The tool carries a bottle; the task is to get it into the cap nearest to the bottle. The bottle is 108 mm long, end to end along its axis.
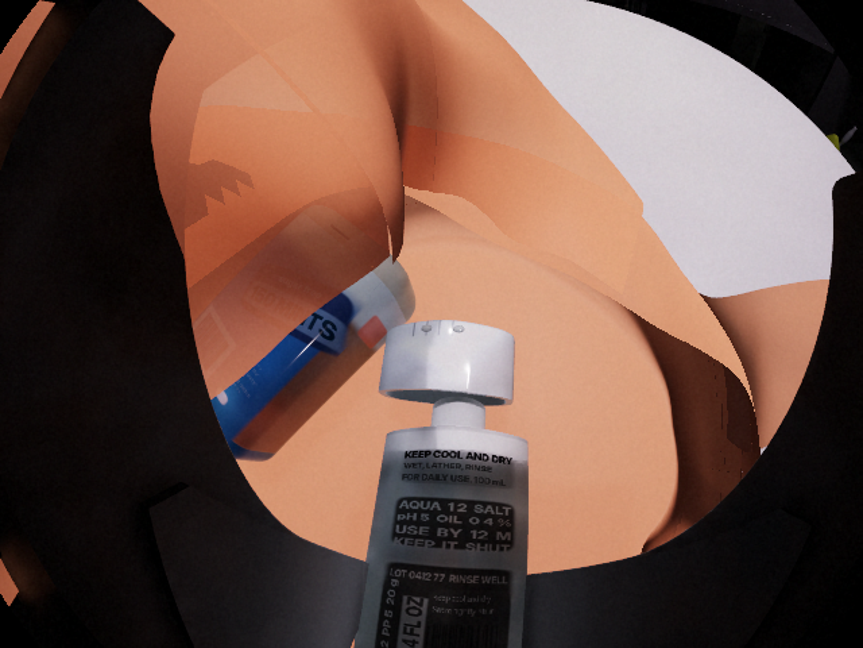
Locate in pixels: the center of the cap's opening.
(444, 398)
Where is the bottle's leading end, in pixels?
(459, 408)
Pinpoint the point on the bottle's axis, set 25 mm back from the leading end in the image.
(453, 480)
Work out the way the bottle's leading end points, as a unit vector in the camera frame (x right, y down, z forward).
[0.10, -0.77, 0.63]
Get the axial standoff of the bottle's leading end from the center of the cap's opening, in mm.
2.9 mm
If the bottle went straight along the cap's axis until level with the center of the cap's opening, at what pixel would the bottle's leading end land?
(460, 400)
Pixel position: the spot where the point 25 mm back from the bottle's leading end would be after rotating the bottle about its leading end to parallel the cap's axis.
(452, 482)
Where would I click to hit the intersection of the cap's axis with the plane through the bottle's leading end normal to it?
(443, 406)
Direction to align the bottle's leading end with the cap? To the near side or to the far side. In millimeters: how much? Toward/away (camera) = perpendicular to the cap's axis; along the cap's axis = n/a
Unclear from this view: somewhere between 10.0 mm to the near side and 1.0 mm to the far side. A closer look or another angle would help.
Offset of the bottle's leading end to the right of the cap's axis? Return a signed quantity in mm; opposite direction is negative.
5.3
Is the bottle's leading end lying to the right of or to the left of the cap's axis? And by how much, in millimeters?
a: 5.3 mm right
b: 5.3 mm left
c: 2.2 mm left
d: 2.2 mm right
a
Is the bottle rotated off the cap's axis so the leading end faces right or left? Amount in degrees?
0°
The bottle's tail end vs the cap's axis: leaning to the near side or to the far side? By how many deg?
near side, 17°
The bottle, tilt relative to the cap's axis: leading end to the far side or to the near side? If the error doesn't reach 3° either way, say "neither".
far side
